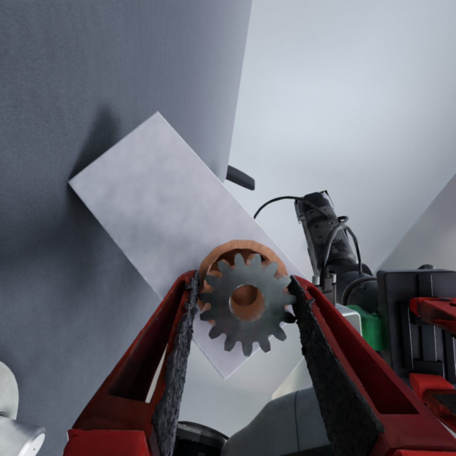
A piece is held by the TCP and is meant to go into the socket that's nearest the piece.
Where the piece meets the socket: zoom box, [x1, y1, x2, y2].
[160, 240, 310, 390]
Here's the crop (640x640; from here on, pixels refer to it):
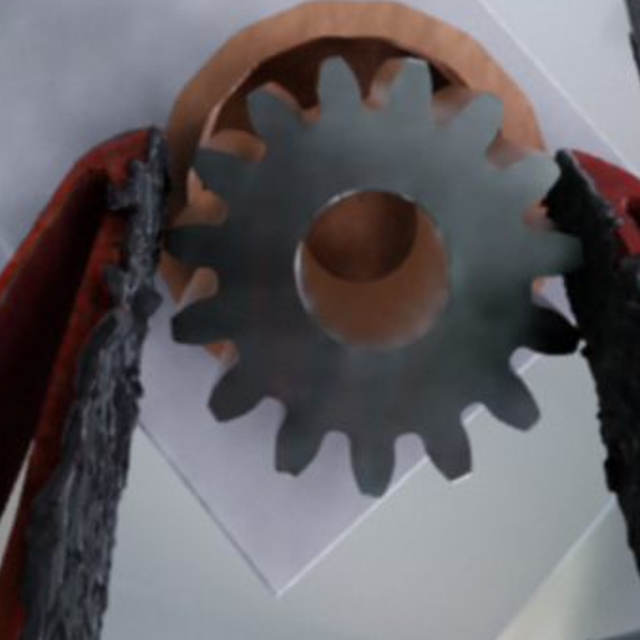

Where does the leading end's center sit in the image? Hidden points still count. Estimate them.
[359, 221]

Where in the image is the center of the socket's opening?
[352, 200]

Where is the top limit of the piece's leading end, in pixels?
[357, 56]

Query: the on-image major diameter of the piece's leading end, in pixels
338 px

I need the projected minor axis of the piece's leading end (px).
323 px

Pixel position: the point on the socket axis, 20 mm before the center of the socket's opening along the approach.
[363, 235]

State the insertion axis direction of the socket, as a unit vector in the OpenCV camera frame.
[0.02, 0.11, 0.99]

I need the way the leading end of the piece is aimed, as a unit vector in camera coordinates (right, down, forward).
[0.02, 0.14, 0.99]

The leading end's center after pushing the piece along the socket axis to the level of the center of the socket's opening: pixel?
[358, 218]

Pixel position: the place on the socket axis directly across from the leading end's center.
[353, 203]

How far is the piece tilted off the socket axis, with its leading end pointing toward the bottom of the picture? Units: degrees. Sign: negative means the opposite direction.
1.5

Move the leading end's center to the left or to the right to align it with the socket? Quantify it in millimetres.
left, 0.7 mm

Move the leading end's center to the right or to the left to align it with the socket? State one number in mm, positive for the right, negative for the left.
-0.7

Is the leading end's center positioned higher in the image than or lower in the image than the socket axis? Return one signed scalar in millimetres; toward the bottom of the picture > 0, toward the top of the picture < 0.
2.3

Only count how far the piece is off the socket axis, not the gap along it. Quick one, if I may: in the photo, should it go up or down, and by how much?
Up, 2.3 mm
